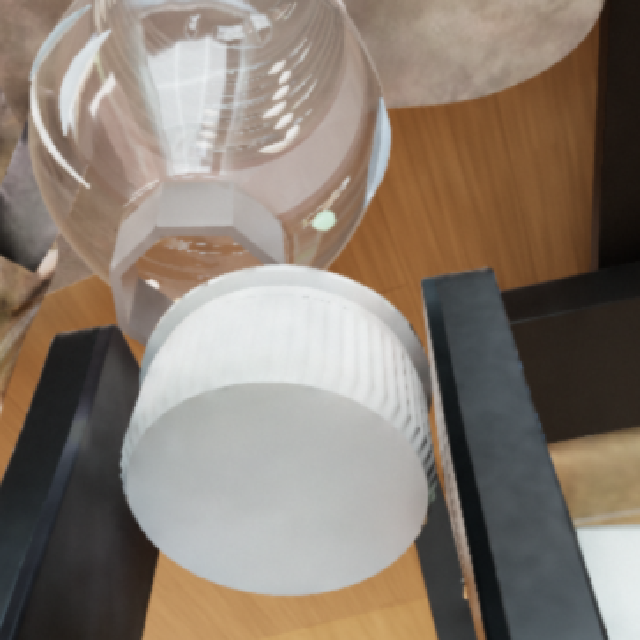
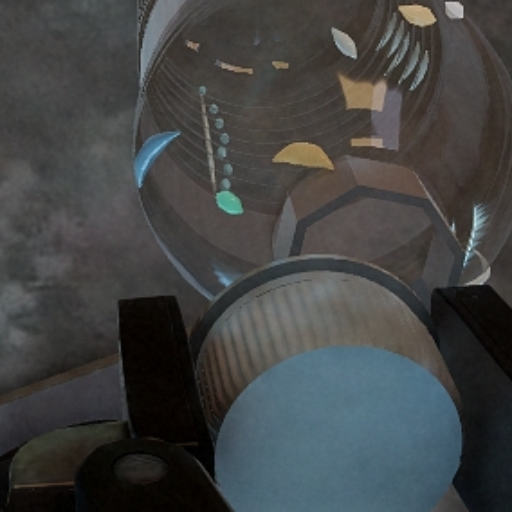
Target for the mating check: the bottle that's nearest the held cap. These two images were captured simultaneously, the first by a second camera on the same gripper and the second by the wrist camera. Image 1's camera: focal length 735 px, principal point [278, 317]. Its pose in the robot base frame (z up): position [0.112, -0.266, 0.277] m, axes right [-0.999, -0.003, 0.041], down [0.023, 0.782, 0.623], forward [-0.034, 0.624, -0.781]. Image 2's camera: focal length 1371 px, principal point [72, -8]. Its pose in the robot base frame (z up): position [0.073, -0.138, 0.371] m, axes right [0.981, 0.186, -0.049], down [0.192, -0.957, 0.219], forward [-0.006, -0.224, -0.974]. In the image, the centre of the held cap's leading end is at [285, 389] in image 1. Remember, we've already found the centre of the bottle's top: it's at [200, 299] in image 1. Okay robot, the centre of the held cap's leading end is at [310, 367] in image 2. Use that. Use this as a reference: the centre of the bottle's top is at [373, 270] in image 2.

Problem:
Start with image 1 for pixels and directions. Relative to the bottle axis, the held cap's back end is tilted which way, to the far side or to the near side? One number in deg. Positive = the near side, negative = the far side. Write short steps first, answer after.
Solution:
If it were straight, the held cap would be seen about 44° from end-on
It's seen about 39° from end-on
Its back end leans 44 - 39 = 5° to the near side, so its leading end points to the far side
=> +5

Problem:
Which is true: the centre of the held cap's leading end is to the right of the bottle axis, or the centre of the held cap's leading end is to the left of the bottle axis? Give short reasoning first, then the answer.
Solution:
Leading end at [285, 389], bottle at [200, 299]
Gap along the axis ≈ 22.1 mm
Pushed straight on, it lands at [277, 270]
Its miss has a component of 76.9 px right
Scale that way ≈ 7.62 px/mm
Offset = 76.9 / 7.62 = 10.1 mm
=> Right

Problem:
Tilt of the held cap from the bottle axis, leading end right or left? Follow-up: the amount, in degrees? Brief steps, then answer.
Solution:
Leading end at [285, 389]
10 mm back along its center line: [279, 456]
If it were straight, that would be at [290, 463]
The difference has a component of 11.1 px left
At about 10.47 px/mm, that's 11.1 / 10.47 = 1.1 mm
Its back end leans asin(1.1 / 10) = 6° that way, so its leading end points right
=> 6° right

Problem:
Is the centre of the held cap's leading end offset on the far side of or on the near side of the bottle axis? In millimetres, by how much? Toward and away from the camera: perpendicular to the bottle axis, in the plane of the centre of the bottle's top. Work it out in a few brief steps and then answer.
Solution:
Image 1: leading end at [285, 389], bottle at [200, 299]
Image 2: leading end at [310, 367], bottle at [373, 270]
Let g be the gap along the axis, d the offset away from image 1's camera, and s the offset to the right in image 1
s ≈ 10.1 mm
In image 1 it looks 8.9 mm out along the axis: 0.61 g + 0.79 d - 0.07 s = 8.9
In image 2 it looks 7.9 mm out along the axis: 0.43 g - 0.74 d - 0.52 s = 7.9
Solving: g = 22.1 mm, d = -4.9 mm
=> 4.9 mm to the near side

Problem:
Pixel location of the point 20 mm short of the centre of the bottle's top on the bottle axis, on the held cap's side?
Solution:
[192, 408]

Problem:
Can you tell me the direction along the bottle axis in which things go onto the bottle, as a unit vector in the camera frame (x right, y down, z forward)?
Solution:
[-0.04, -0.62, 0.78]

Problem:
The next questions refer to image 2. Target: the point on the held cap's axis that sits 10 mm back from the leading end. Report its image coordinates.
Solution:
[327, 419]

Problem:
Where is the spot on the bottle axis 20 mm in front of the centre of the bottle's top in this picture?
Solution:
[401, 341]

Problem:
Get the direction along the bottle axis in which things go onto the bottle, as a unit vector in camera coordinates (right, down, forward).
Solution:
[0.05, -0.22, 0.97]

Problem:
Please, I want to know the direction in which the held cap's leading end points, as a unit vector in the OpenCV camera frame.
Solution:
[-0.03, -0.33, 0.94]

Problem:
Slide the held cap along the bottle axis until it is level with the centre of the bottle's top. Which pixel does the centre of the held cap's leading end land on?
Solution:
[290, 286]
